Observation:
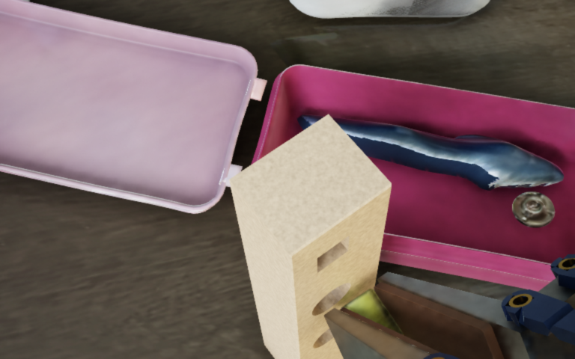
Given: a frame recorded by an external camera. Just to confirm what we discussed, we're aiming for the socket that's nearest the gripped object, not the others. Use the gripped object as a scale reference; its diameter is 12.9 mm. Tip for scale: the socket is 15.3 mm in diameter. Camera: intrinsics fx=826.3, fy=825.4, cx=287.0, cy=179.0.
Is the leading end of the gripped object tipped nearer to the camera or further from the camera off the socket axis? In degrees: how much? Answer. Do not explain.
15° nearer

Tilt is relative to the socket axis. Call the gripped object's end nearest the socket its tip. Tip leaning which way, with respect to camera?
Toward the camera.

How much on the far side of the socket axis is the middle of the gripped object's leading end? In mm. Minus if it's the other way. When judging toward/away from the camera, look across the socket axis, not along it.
9

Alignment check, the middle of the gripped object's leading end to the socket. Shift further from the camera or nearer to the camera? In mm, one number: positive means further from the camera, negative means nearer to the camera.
-9

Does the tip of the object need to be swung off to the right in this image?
No.

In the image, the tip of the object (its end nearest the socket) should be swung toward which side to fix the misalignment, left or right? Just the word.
left

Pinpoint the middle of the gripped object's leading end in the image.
(355, 297)

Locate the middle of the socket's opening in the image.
(331, 299)

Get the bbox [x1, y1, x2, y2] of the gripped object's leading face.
[339, 286, 371, 308]

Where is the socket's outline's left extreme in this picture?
(312, 315)

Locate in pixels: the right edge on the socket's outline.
(350, 283)

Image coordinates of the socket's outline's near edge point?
(327, 294)

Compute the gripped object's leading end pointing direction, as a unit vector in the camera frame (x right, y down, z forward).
[-0.55, -0.82, 0.15]

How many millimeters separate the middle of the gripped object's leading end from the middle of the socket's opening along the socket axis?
2 mm

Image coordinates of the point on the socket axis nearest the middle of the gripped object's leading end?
(336, 304)

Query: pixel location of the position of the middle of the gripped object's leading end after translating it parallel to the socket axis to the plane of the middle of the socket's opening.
(350, 292)
